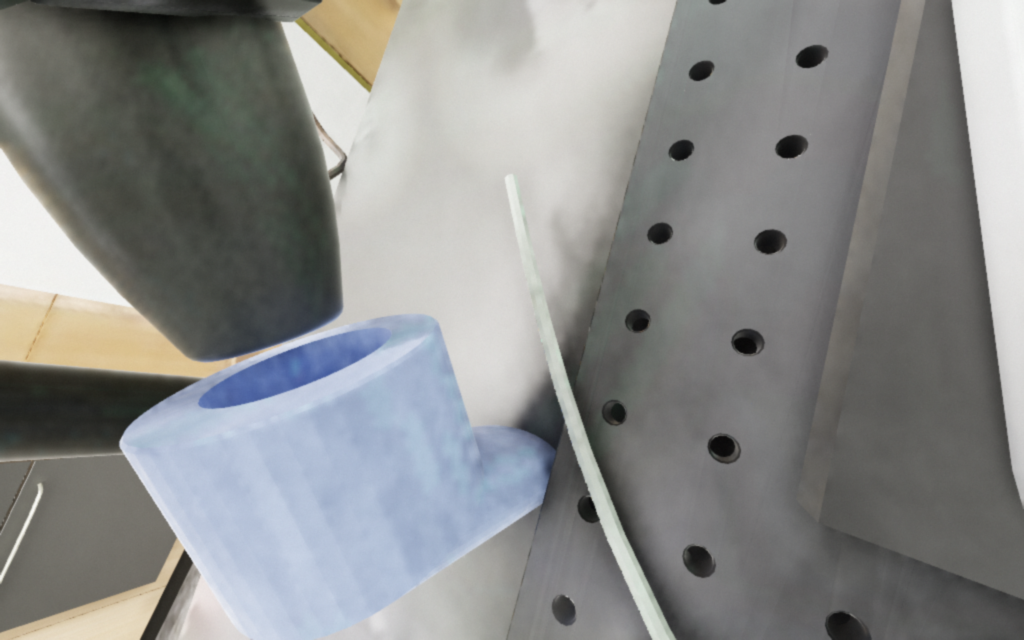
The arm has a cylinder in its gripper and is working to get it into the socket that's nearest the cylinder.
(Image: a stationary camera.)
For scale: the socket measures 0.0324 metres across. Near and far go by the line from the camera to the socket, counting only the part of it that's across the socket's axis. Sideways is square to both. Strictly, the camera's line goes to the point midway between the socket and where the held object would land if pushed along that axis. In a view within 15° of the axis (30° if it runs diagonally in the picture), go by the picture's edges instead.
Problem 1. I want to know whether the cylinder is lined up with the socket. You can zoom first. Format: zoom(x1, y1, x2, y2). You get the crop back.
zoom(0, 0, 540, 540)
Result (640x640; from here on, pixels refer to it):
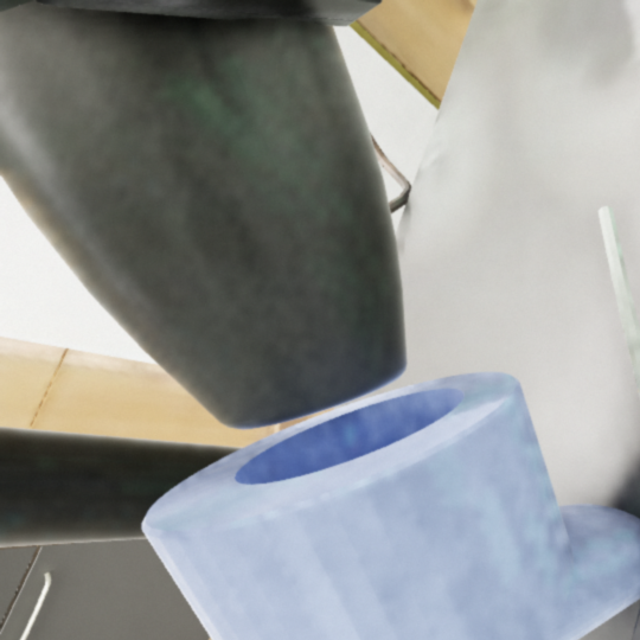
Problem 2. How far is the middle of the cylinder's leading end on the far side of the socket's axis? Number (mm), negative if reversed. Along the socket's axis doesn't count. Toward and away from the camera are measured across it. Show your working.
Leading end at (327, 399), socket at (361, 427)
Gap along the axis ≈ 5.4 mm
Pushed straight in, it lands at (341, 430)
Its miss has a component of 4.0 px farther from the camera
Scale that way ≈ 1.31 px/mm
Offset = 4.0 / 1.31 = 3.1 mm
So: +3.1
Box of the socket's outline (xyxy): [235, 388, 464, 483]
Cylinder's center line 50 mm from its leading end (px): (165, 35)
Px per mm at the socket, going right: 7.3
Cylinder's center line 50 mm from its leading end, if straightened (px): (161, 32)
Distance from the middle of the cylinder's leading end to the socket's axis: 4.1 mm
